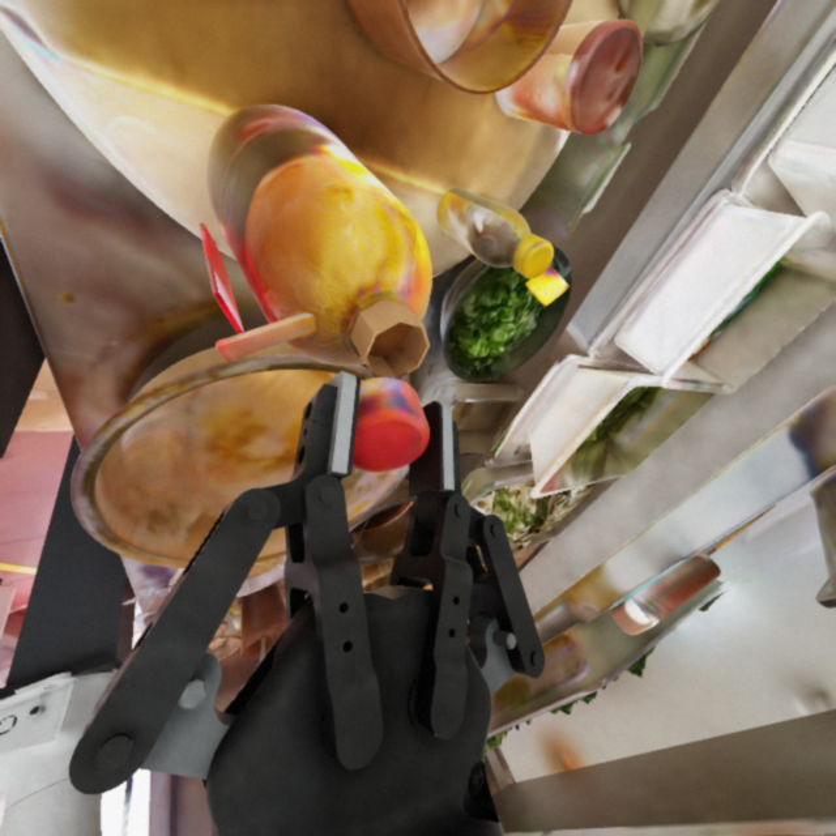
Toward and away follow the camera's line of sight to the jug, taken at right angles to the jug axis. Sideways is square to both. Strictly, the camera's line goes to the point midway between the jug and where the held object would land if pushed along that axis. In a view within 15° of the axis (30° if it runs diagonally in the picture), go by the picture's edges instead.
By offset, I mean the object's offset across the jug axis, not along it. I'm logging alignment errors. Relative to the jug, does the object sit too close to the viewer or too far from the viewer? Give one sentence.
It sits too far from the viewer.

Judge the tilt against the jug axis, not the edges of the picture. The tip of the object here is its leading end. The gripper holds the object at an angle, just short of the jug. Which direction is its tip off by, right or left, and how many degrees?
Right, 10.1 degrees

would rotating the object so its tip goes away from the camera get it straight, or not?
no

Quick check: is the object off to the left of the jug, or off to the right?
It's off to the left.

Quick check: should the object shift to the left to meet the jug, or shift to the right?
It should shift to the right.

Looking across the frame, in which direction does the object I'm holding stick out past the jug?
To the left.
